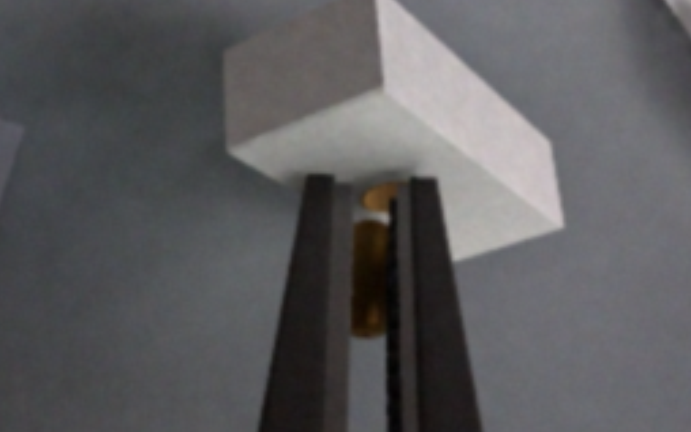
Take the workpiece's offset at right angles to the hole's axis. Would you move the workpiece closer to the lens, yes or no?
Yes

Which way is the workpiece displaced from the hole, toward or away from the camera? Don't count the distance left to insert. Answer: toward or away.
away

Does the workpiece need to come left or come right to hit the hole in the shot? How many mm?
Right, 5 mm

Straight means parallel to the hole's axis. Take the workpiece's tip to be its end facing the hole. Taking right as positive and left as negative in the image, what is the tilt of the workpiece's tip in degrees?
8.1°

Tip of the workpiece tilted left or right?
Right
